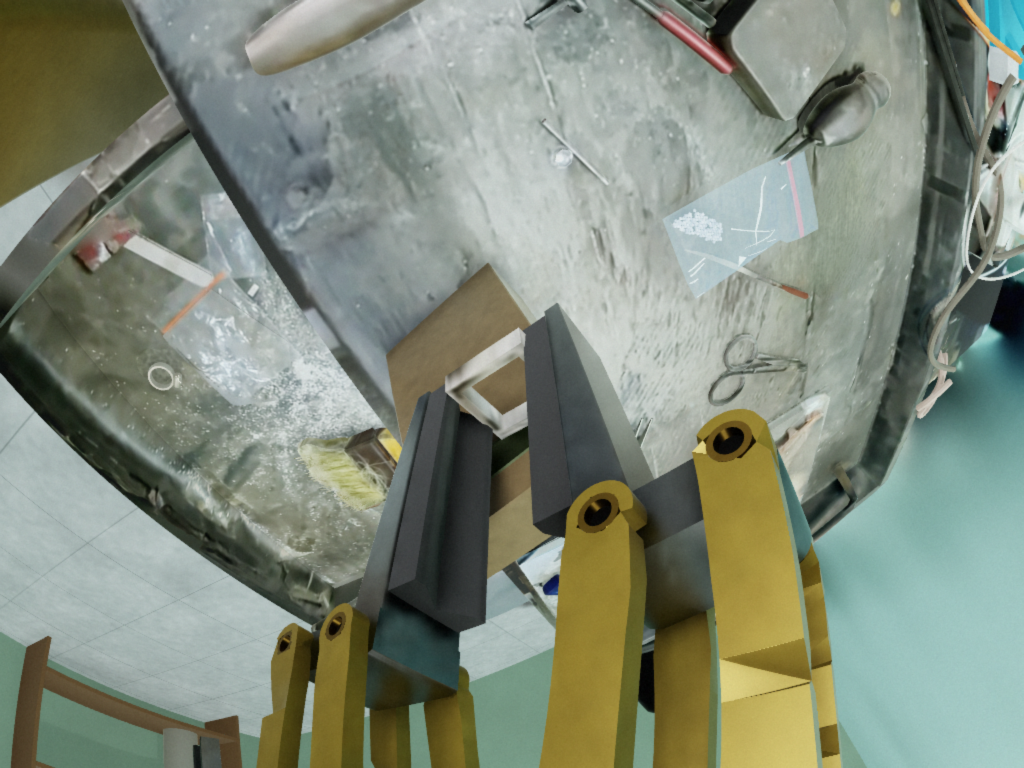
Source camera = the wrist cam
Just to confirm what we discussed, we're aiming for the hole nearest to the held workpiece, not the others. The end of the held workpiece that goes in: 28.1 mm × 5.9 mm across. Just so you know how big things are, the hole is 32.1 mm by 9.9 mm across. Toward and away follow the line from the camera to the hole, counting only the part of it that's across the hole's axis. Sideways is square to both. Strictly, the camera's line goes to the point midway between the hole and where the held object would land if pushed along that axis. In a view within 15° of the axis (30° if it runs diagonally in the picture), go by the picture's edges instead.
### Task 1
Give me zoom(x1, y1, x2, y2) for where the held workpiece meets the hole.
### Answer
zoom(410, 290, 640, 520)
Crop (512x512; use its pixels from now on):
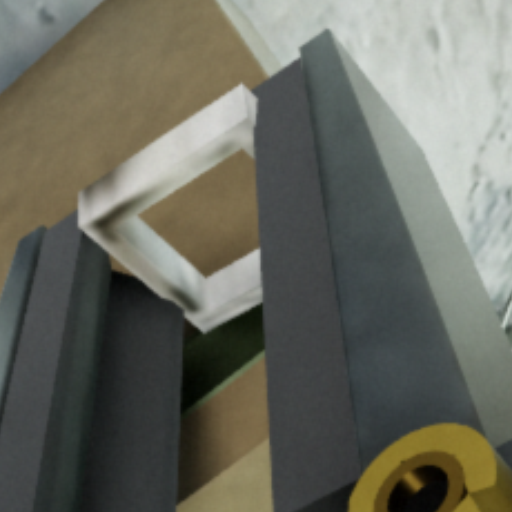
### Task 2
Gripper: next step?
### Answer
Turn the held workpiece 15.2° counterclockwise, as seen from its tail end. Move the held workpiece 14 mm down in the image. Then push it straight in.
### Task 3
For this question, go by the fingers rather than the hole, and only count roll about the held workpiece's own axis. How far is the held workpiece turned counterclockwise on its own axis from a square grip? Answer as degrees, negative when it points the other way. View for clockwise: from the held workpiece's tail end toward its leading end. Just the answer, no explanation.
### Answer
-4.7
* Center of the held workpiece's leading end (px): [283, 272]
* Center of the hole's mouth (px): [220, 350]
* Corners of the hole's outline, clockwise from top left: [125, 393], [298, 254], [325, 301], [142, 444]
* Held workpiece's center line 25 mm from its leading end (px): [165, 175]
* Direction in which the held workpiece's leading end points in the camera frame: [0.60, 0.51, 0.62]
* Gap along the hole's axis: 0 mm
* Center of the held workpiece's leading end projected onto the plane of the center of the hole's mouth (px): [285, 274]
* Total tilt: 1.5°
